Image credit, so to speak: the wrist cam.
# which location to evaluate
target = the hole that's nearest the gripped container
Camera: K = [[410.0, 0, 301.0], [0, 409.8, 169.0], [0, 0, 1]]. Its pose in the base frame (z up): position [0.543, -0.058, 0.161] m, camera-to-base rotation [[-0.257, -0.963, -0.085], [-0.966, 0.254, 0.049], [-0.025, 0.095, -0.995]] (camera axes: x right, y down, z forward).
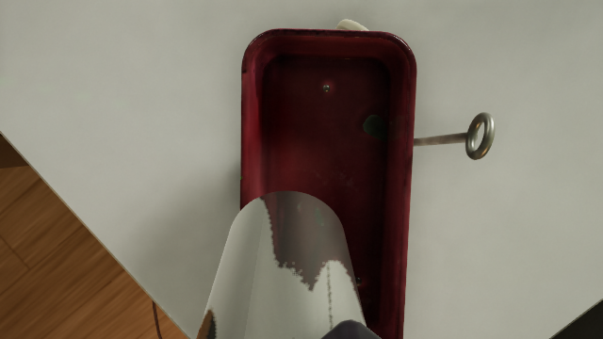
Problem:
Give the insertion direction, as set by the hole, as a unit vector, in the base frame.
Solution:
[0.00, 0.00, -1.00]
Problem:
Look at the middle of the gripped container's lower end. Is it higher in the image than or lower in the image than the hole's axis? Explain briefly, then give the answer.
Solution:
Leading end at [287, 243], hole at [324, 208]
Gap along the axis ≈ 9.3 mm
Pushed straight in, it lands at [289, 234]
Its miss has a component of 26.2 px toward the bottom of the picture
Scale that way ≈ 3.39 px/mm
Offset = 26.2 / 3.39 = 7.7 mm
Answer: lower
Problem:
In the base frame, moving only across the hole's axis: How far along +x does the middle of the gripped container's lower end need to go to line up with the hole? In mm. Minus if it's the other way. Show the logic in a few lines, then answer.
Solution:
Move right ≈ 10.3 mm, along [-0.26, -0.97, 0.00]
Move toward the bottom of the picture ≈ -7.7 mm, along [-0.97, 0.26, 0.00]
x: 10.3 × -0.26 + -7.7 × -0.97 = 4.8 mm
Answer: 4.8
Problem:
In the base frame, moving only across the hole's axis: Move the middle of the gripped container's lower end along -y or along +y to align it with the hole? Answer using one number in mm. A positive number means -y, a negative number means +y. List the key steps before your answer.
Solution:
Move right ≈ 10.3 mm, along [-0.26, -0.97, 0.00]
Move toward the bottom of the picture ≈ -7.7 mm, along [-0.97, 0.26, 0.00]
y: 10.3 × -0.97 + -7.7 × 0.26 = -12.0 mm
Answer: 12.0
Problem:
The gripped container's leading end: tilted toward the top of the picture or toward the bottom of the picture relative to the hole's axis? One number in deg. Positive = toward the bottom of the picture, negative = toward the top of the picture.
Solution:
-14
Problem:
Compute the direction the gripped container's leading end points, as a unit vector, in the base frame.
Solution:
[0.25, -0.03, -0.97]
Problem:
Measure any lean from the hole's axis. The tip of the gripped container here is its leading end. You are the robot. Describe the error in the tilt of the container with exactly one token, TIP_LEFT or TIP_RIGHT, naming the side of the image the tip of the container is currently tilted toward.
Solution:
TIP_LEFT
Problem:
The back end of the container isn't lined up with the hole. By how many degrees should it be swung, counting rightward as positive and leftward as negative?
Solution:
-2°
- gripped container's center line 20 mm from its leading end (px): [285, 288]
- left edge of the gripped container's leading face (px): [228, 244]
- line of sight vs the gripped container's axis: 30 degrees
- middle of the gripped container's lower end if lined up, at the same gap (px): [325, 215]
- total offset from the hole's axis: 12.9 mm
